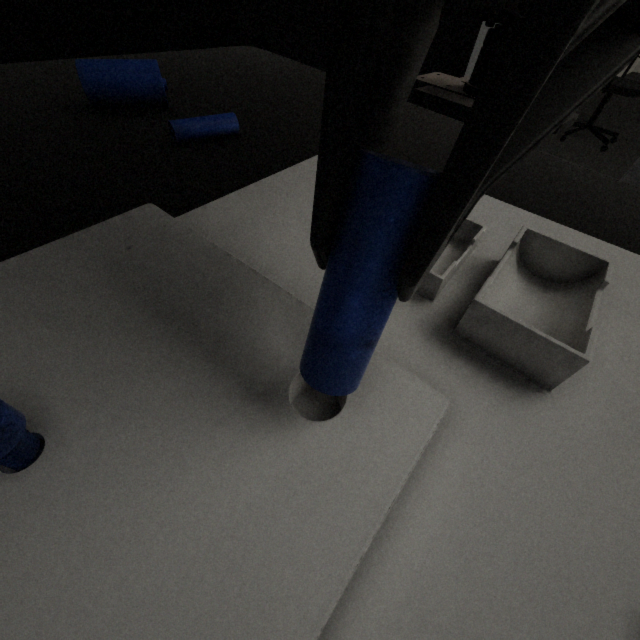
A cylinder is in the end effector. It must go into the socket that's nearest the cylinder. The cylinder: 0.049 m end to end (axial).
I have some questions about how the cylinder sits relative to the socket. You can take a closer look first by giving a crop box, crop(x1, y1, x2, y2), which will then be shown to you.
crop(120, 60, 510, 450)
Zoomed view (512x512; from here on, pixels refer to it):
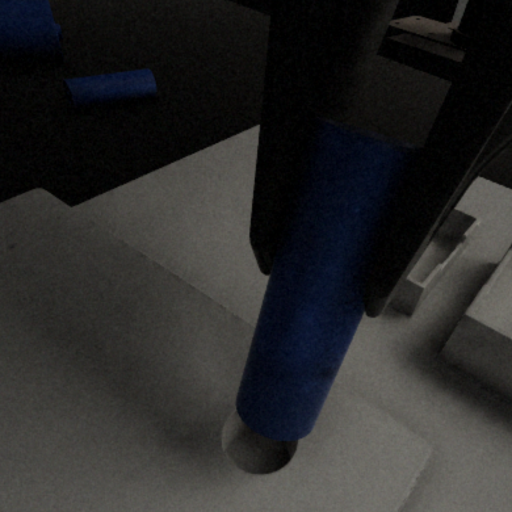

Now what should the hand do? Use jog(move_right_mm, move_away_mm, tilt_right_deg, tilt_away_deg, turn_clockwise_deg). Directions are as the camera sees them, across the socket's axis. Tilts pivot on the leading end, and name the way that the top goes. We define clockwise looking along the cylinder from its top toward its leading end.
jog(-2.1, 1.3, -6, -17, 0)
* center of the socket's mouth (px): (259, 436)
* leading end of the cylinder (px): (275, 411)
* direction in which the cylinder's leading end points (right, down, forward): [-0.23, 0.81, 0.54]
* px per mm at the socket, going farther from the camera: 4.2
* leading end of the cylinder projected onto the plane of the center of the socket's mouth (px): (268, 443)
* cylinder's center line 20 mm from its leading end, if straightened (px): (288, 344)
